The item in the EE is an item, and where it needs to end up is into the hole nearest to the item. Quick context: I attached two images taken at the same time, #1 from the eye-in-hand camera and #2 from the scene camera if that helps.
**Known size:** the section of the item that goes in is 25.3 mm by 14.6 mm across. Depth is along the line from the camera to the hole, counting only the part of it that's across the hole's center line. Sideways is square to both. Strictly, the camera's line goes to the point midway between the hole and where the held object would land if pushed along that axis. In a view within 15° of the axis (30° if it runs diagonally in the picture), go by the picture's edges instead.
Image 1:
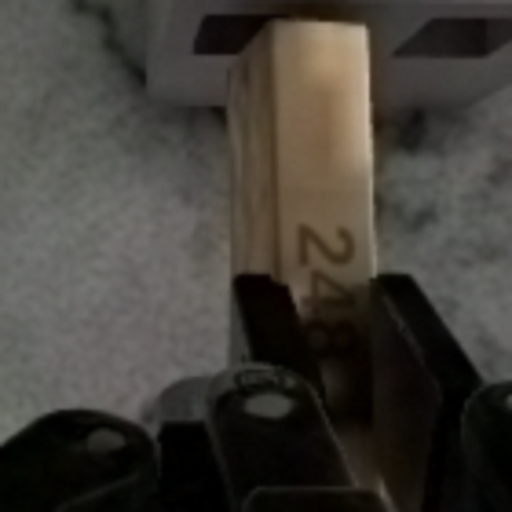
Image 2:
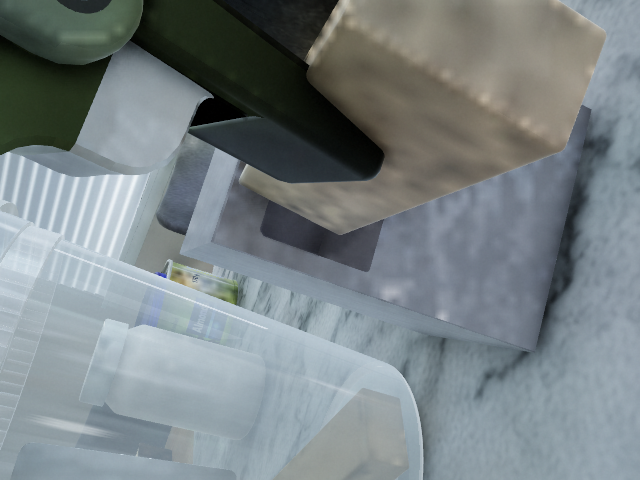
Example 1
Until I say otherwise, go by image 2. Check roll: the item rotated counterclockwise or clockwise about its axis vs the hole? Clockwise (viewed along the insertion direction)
clockwise
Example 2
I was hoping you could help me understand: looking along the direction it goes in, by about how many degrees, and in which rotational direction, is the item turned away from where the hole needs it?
8° clockwise
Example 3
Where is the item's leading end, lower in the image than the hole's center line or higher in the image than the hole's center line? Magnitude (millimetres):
9 mm higher
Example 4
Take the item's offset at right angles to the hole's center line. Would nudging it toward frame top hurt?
Yes
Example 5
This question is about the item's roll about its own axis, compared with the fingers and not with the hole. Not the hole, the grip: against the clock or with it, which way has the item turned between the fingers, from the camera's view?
with
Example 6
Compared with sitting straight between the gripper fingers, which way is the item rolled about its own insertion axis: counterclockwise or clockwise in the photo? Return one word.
clockwise
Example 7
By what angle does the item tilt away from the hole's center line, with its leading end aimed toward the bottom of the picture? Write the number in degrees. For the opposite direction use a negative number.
3
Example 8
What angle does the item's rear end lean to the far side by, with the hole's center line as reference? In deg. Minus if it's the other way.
-4
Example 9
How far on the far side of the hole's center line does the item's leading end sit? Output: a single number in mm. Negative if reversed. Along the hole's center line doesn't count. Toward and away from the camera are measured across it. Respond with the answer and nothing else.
-3
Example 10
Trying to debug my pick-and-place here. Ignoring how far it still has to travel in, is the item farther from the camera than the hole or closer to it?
Closer
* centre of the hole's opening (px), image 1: (248, 36)
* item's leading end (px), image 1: (292, 46)
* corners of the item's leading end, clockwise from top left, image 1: (269, 16), (369, 22), (312, 72), (225, 67)
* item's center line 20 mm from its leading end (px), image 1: (294, 181)
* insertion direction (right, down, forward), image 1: [0.00, -1.00, 0.03]
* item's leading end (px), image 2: (303, 181)
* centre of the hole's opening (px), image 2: (325, 219)
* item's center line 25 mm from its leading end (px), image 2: (336, 155)
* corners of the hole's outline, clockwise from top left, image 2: (280, 163), (388, 205), (368, 273), (257, 234)
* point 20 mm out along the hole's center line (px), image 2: (361, 209)
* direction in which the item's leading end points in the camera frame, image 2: [-0.26, 0.09, 0.96]
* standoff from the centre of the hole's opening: 3 mm
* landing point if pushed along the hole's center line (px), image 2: (298, 183)
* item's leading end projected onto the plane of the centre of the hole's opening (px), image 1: (292, 23)
